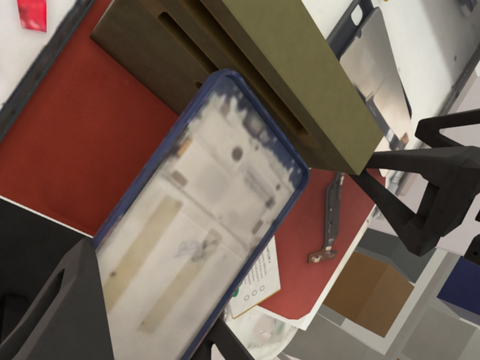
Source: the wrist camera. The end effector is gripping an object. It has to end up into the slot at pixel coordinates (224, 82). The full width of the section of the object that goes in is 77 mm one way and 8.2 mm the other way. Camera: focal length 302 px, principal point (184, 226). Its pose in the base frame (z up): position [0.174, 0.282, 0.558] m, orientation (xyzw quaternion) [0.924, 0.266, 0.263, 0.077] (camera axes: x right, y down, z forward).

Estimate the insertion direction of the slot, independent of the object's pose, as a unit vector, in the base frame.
[0.00, 1.00, 0.00]
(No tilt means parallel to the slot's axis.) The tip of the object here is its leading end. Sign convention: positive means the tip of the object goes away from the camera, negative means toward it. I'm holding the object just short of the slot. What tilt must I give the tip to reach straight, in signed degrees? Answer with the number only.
-3
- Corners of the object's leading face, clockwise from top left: (224, 68), (236, 65), (313, 170), (300, 168)
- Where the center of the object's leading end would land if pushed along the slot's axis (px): (277, 118)
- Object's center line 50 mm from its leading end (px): (213, 211)
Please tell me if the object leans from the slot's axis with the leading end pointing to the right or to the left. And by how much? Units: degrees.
Right, 3°
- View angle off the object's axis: 63°
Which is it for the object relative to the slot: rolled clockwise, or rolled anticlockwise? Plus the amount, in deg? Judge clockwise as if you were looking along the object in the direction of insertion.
Clockwise, 1°
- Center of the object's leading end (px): (273, 124)
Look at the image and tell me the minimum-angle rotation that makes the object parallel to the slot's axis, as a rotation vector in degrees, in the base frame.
[1, 0, 4]
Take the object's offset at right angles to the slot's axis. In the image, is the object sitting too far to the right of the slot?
Yes
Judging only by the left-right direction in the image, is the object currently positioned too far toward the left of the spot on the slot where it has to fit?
No
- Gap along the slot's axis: 3.7 mm
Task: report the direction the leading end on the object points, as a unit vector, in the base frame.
[0.07, 1.00, -0.02]
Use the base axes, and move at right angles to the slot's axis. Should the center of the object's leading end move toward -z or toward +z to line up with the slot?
-z
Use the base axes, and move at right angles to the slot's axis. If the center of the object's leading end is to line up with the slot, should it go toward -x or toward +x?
-x
